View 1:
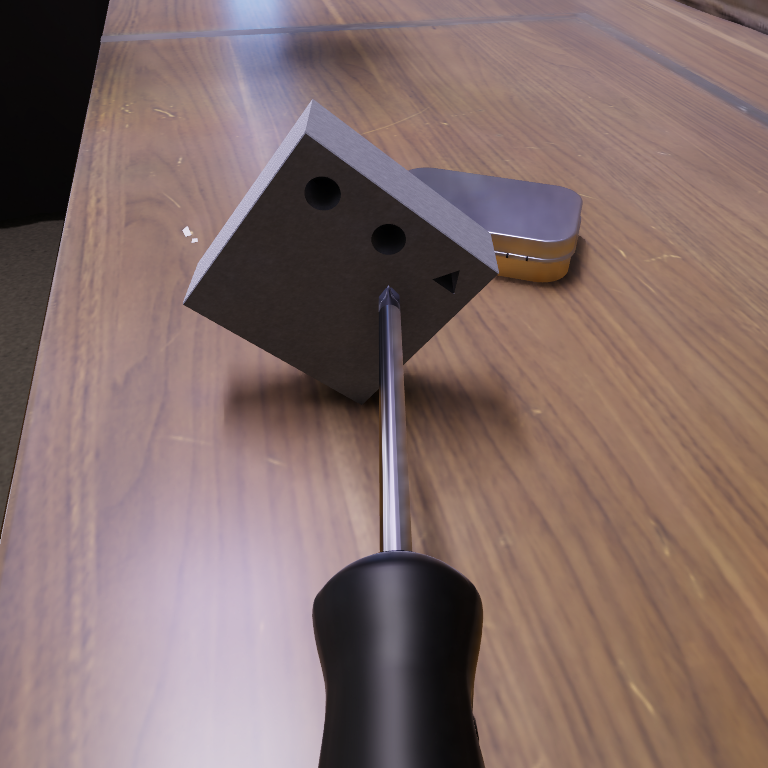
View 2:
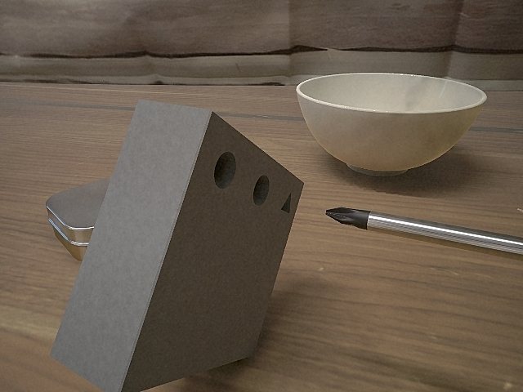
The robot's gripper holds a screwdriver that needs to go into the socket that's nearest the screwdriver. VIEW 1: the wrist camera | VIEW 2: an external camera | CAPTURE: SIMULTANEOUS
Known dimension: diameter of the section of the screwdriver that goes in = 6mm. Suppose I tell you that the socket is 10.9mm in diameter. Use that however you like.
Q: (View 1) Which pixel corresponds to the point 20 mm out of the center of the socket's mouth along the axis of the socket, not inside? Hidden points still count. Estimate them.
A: (388, 274)
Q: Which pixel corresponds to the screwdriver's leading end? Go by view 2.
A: (326, 212)
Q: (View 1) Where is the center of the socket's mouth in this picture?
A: (388, 239)
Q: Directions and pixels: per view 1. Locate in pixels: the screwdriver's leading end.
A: (388, 288)
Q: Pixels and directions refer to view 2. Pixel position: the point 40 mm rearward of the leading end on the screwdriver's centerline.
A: (465, 238)
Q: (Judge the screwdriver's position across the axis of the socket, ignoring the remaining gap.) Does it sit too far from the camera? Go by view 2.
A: Yes.
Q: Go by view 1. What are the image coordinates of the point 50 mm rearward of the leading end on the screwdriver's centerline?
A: (391, 396)
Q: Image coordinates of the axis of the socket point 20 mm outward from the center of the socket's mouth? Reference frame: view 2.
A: (315, 203)
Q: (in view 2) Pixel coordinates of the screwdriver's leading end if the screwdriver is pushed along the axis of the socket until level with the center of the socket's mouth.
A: (261, 196)
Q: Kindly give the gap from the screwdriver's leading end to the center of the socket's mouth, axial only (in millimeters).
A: 24 mm
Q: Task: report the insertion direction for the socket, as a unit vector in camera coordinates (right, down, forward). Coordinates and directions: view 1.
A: [0.00, -0.66, 0.75]
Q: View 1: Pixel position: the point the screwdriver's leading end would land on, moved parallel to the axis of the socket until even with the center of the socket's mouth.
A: (388, 245)
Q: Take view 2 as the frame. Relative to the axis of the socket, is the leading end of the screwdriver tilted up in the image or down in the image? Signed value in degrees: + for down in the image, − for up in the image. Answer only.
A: 3
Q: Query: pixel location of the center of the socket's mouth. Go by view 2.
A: (261, 190)
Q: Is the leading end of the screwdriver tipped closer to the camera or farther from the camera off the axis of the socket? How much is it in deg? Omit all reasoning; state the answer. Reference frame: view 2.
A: Farther, 1°
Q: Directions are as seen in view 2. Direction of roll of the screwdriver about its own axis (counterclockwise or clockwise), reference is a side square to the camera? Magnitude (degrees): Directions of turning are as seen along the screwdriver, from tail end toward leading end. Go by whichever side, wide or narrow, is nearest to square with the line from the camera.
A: Clockwise, 9°
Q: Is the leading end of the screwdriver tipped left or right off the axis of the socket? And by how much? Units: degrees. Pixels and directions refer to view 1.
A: Left, 1°
